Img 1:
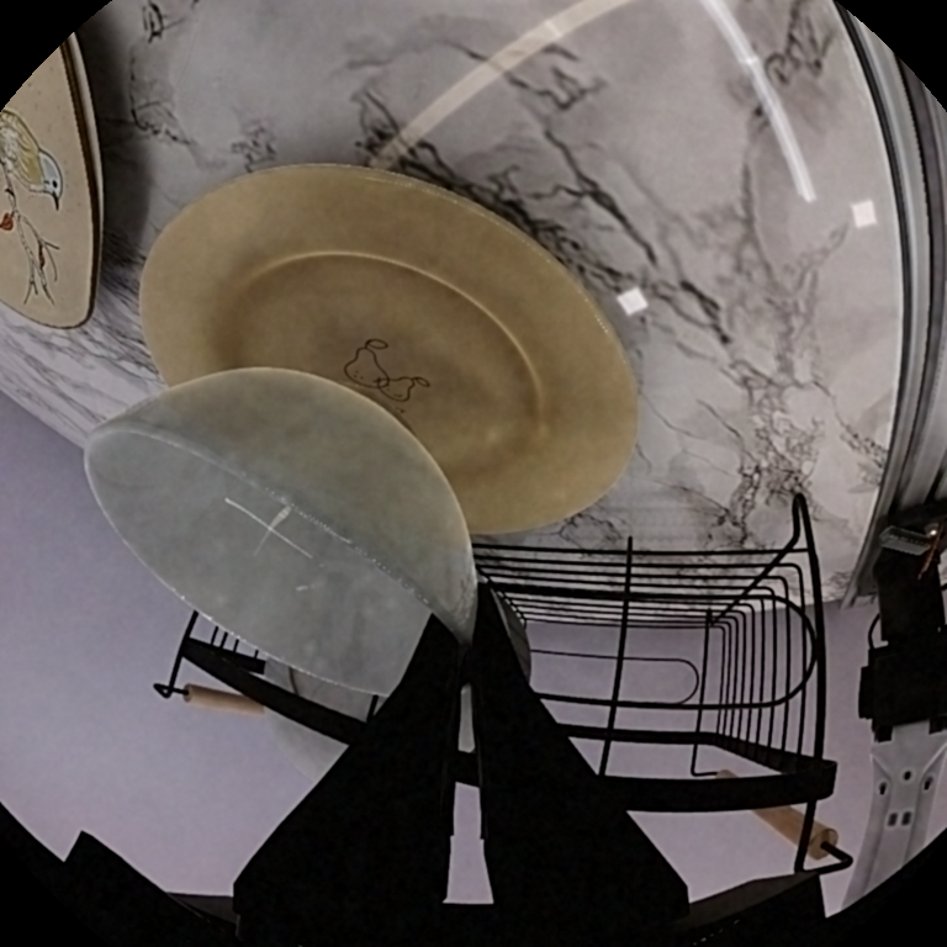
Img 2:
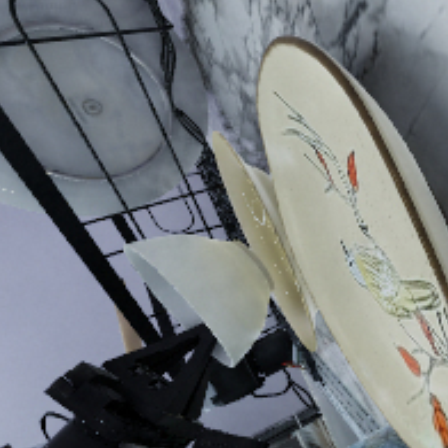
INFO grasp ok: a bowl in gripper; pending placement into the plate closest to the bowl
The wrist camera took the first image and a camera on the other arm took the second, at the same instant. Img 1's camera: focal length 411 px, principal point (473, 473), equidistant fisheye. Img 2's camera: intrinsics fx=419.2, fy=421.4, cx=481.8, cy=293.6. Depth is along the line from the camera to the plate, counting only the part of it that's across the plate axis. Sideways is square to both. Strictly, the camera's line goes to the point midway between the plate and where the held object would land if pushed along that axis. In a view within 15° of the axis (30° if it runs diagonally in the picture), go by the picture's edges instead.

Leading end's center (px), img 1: (352, 445)
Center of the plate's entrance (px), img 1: (358, 428)
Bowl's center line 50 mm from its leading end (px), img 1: (279, 562)
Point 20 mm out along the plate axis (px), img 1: (340, 474)
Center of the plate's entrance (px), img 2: (263, 250)
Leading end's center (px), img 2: (254, 266)
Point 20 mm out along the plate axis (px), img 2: (239, 258)
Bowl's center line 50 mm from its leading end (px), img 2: (198, 299)
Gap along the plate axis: 12.5 mm
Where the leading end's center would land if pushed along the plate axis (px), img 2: (268, 261)
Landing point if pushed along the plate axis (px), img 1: (364, 416)

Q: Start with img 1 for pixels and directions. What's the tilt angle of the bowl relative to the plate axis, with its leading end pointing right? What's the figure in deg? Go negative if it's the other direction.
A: 9

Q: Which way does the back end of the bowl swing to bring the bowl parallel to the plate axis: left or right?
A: Right

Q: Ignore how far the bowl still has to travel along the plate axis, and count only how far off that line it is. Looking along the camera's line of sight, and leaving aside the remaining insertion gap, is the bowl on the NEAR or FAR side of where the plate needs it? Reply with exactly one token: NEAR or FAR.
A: NEAR

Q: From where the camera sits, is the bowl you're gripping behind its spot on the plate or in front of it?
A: In front

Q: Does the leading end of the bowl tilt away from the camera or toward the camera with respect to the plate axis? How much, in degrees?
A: Away, 14 degrees

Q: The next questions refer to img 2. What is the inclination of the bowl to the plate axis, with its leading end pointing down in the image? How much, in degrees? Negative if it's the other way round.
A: -12
